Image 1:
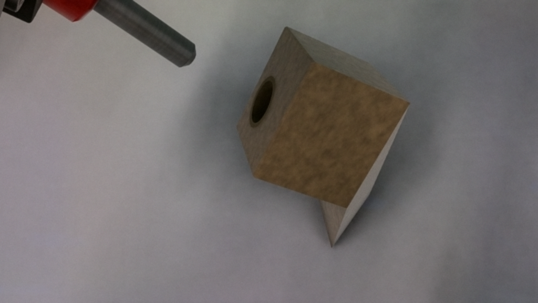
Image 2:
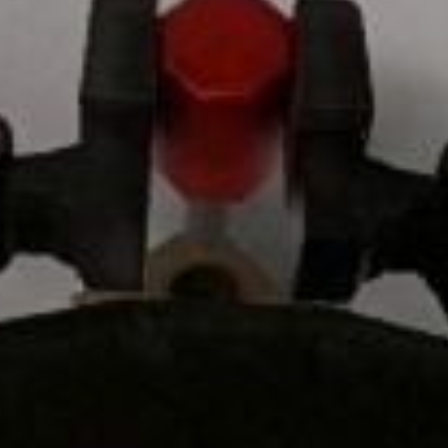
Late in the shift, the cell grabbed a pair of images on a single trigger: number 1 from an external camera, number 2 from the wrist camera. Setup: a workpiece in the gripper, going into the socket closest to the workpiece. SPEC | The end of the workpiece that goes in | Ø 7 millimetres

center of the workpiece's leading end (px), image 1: (191, 58)
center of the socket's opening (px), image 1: (262, 101)
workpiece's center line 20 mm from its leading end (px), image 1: (123, 11)
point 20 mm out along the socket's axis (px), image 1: (192, 75)
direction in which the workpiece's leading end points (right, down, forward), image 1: [0.72, 0.46, 0.51]
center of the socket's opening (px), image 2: (204, 293)
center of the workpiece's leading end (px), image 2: (205, 233)
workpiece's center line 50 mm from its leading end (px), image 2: (224, 61)
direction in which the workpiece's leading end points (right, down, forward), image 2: [0.00, 0.49, 0.87]
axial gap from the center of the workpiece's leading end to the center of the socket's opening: 22.5 mm
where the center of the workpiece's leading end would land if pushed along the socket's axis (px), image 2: (209, 317)
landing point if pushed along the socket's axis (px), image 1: (270, 90)

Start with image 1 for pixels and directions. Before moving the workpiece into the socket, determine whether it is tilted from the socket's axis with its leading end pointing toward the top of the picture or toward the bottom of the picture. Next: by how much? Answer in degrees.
down, 12.3°

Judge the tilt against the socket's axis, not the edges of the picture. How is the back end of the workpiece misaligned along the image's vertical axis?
Tilted up

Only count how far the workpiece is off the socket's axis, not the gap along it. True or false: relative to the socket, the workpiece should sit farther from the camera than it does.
True

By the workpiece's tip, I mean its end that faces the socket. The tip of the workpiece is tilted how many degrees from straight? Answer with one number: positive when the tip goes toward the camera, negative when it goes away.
-9.3°

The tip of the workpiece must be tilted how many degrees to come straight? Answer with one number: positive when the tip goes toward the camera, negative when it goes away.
+9.3°

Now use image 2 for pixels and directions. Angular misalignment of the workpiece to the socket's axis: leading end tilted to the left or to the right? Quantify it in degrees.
left, 3.7°
